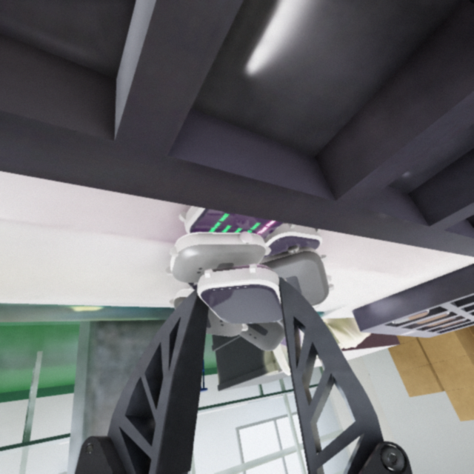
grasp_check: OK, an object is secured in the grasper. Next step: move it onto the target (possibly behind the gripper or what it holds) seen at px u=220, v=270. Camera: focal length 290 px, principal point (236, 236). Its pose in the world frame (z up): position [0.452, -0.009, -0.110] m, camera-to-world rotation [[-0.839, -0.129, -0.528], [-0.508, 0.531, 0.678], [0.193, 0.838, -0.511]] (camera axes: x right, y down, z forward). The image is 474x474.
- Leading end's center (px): (246, 285)
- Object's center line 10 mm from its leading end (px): (245, 304)
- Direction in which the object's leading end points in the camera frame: [0.05, -0.81, 0.59]
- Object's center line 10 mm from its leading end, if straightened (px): (250, 304)
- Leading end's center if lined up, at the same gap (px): (223, 287)
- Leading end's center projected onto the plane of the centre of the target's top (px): (242, 267)
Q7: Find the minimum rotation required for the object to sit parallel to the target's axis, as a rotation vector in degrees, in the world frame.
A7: [3, -14, 0]
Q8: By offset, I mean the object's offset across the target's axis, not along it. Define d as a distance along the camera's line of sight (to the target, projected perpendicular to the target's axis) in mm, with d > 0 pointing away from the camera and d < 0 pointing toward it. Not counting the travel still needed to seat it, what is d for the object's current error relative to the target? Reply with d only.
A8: 2.7
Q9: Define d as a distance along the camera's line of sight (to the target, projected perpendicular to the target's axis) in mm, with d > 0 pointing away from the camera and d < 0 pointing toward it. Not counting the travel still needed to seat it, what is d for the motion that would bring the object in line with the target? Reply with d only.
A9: -2.7
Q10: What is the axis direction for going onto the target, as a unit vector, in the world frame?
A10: [0.00, 0.00, -1.00]
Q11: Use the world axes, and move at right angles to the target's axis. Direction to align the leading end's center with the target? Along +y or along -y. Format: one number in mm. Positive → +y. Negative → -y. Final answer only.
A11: +4.1
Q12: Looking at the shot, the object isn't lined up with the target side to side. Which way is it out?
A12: Right
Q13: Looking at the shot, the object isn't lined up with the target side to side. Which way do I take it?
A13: Left
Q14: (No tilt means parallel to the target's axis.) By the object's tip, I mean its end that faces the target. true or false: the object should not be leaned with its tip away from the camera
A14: true
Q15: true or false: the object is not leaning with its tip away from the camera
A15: false
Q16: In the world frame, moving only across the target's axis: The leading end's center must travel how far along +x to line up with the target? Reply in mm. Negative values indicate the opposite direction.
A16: +10.5
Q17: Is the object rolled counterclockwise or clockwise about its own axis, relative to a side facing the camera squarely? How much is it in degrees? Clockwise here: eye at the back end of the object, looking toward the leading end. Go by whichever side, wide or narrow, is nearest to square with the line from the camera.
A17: Counterclockwise, 17 degrees
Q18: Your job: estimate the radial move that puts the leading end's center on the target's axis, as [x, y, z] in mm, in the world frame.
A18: [10.5, 4.1, 0.0]
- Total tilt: 15 degrees
